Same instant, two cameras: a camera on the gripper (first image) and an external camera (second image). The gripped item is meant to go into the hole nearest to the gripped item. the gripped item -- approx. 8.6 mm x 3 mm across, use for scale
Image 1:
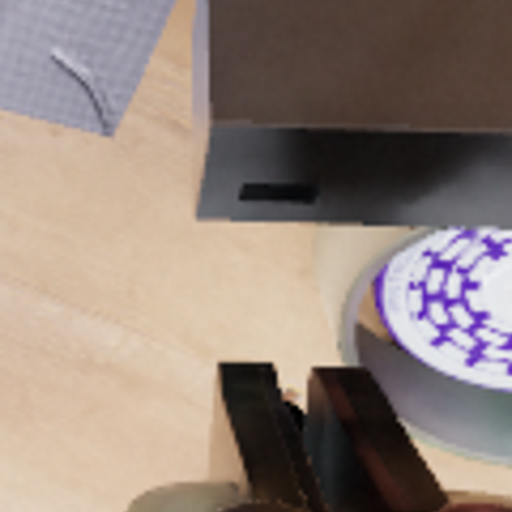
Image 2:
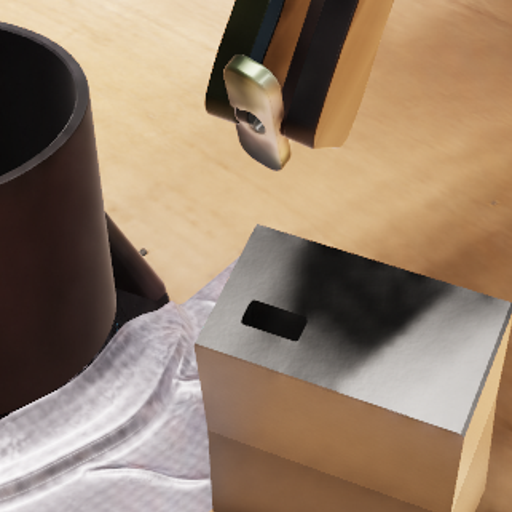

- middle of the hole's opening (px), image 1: (279, 193)
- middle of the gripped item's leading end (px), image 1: (272, 399)
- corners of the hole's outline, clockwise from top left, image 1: (242, 183), (322, 185), (316, 203), (238, 201)
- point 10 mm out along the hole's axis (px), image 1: (282, 257)
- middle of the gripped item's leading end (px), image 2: (267, 158)
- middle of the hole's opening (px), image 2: (274, 320)
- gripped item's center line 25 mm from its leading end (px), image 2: (250, 75)
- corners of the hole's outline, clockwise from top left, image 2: (251, 298), (309, 317), (297, 342), (239, 323)
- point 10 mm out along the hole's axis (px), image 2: (272, 288)
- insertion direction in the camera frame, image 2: [0.08, 0.54, 0.84]
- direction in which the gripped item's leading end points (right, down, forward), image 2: [0.14, 0.36, 0.92]
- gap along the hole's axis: 33 mm
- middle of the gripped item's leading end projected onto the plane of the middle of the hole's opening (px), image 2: (274, 277)
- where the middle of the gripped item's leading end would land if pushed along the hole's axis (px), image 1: (262, 164)
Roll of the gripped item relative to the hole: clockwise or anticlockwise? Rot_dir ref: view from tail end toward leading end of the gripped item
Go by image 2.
clockwise
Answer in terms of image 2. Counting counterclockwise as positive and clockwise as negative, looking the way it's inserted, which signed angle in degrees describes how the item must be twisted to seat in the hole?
14°
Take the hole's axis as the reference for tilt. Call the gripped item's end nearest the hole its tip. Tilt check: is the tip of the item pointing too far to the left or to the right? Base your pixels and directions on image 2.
right
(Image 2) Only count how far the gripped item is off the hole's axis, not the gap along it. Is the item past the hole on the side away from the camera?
Yes
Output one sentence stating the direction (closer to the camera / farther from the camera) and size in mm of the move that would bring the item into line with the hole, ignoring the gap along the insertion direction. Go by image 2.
Move it 9 mm closer to the camera.
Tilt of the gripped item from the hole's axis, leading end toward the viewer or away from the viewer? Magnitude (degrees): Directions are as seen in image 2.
away, 11 deg
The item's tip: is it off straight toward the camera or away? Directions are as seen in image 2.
Away, by 11°.
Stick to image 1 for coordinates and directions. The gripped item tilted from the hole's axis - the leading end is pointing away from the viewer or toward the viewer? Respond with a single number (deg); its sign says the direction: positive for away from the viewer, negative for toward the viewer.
-12
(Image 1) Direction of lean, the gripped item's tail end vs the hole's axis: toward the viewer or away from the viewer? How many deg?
away, 12 deg
